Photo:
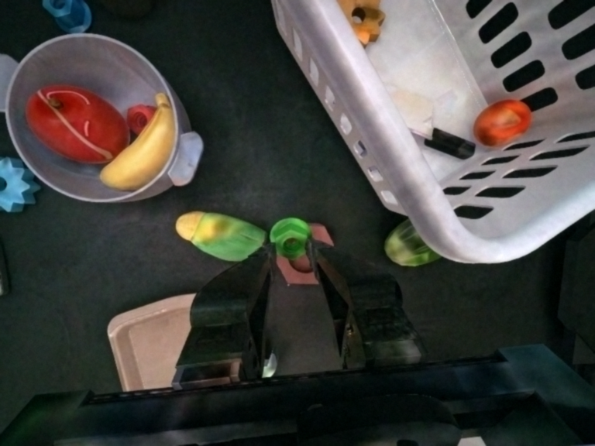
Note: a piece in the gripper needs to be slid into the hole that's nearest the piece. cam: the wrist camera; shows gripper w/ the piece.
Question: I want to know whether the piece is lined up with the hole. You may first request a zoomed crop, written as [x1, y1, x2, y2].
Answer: [190, 140, 350, 300]
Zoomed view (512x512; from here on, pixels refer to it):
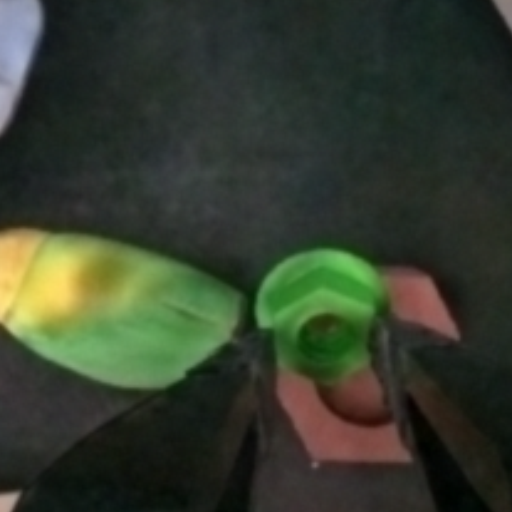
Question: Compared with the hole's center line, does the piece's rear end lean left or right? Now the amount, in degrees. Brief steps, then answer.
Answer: Leading end at (323,309)
10 mm back along its center line: (324,331)
If it were straight, that would be at (323,316)
The difference has a component of 1.1 px right
At about 4.29 px/mm, that's 1.1 / 4.29 = 0.3 mm
Its rear end leans asin(0.3 / 10) = 2° that way, so its leading end points left
So: right, 2°
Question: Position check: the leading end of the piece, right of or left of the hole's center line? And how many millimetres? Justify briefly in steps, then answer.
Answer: Leading end at (323,309), hole at (371,369)
Gap along the axis ≈ 23.7 mm
Pushed straight in, it lands at (322,297)
Its miss has a component of 49.1 px left
Scale that way ≈ 3.47 px/mm
Offset = 49.1 / 3.47 = 14.1 mm
So: left, 14.1 mm
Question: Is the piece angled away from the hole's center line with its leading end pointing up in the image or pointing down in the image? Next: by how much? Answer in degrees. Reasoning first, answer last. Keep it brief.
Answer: Leading end at (323,309)
10 mm back along its center line: (324,331)
If it were straight, that would be at (323,316)
The difference has a component of 15.4 px down in the image
At about 4.26 px/mm, that's 15.4 / 4.26 = 3.6 mm
Its rear end leans asin(3.6 / 10) = 21° that way, so its leading end points up in the image
So: up, 21°
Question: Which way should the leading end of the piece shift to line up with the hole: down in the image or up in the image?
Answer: down
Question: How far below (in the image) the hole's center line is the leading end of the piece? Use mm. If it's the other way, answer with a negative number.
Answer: -21.1
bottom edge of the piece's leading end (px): (322,365)
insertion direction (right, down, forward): [-0.04, -0.08, 1.00]
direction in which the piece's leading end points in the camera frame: [-0.07, -0.44, 0.90]
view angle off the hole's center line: 15°
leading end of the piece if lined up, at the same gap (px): (379,392)
